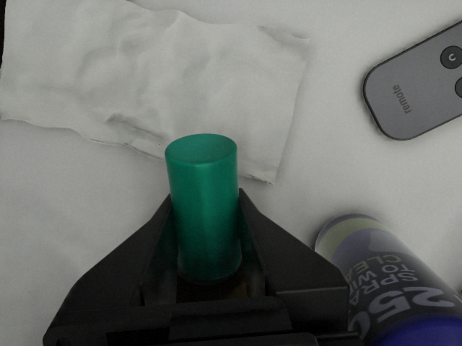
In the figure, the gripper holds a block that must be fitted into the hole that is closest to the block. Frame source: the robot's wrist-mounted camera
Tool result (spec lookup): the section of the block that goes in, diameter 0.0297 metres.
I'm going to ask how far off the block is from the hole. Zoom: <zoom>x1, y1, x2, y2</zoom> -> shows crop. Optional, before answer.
<zoom>120, 76, 390, 346</zoom>
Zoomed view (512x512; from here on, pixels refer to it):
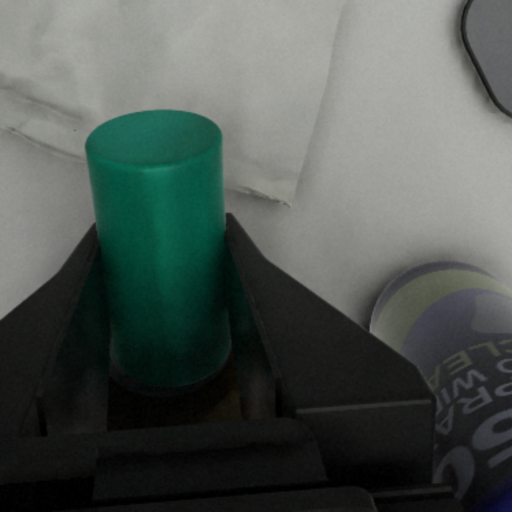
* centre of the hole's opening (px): (165, 343)
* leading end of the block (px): (172, 346)
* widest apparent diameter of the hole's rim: 113 px
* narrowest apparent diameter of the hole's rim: 86 px
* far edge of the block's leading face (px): (169, 309)
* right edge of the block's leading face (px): (230, 339)
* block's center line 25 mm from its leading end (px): (165, 266)
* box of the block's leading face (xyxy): [115, 309, 230, 388]
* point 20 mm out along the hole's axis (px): (161, 290)
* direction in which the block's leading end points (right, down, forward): [0.05, 0.87, 0.49]
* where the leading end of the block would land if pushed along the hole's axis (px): (174, 365)
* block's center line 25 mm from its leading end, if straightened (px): (167, 274)
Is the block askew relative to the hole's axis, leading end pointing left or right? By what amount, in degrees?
1° right
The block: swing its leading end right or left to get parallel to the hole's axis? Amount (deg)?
1° left
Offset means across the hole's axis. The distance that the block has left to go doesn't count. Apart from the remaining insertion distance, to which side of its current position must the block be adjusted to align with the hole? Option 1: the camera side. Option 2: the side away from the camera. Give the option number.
2
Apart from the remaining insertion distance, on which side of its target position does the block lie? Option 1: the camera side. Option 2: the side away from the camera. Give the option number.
1
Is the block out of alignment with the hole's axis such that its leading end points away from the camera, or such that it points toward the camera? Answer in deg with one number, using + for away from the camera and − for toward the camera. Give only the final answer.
-7
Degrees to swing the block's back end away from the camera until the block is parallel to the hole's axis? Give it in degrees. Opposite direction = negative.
-7
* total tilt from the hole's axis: 7°
